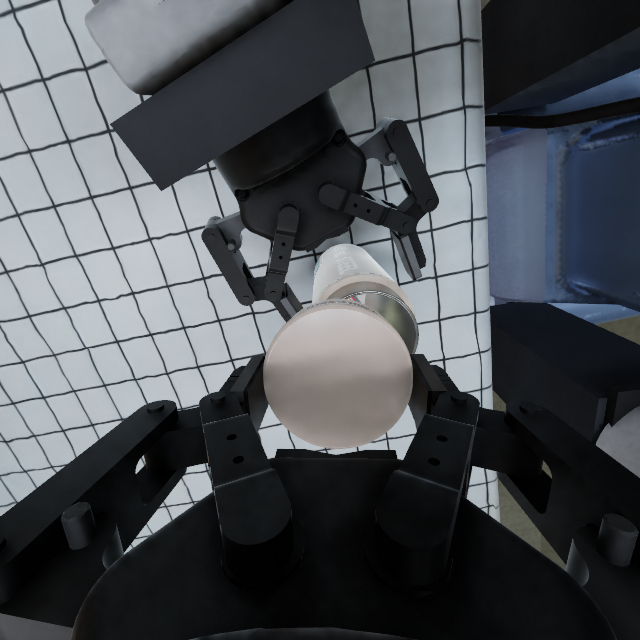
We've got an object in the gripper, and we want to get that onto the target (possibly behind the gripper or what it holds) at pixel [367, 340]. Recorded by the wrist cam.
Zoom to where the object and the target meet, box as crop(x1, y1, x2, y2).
crop(110, 210, 430, 530)
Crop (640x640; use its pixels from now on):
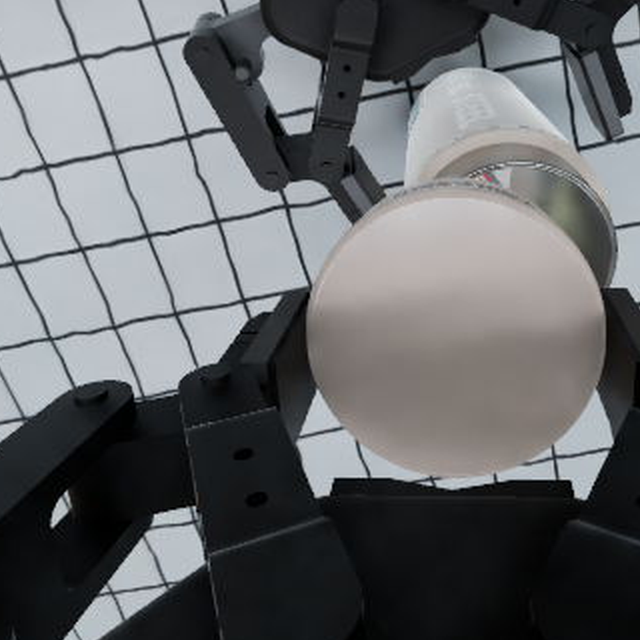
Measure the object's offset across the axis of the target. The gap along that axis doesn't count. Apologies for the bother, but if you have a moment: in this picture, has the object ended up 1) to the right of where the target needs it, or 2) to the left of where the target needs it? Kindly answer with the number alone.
2
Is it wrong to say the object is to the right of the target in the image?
Yes
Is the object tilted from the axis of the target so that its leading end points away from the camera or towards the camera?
away
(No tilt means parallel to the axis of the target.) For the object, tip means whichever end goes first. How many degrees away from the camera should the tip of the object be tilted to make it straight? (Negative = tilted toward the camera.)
-12°
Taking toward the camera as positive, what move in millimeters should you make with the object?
1 mm
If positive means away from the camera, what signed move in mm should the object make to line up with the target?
-1 mm
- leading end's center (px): (455, 304)
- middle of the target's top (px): (515, 260)
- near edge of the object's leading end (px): (426, 180)
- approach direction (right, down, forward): [0.00, -0.34, 0.94]
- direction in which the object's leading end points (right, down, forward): [0.06, -0.14, 0.99]
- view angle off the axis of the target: 25°
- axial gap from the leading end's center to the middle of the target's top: 16 mm
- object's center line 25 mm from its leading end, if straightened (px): (461, 358)
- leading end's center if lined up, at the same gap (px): (524, 286)
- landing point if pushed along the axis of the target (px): (452, 277)
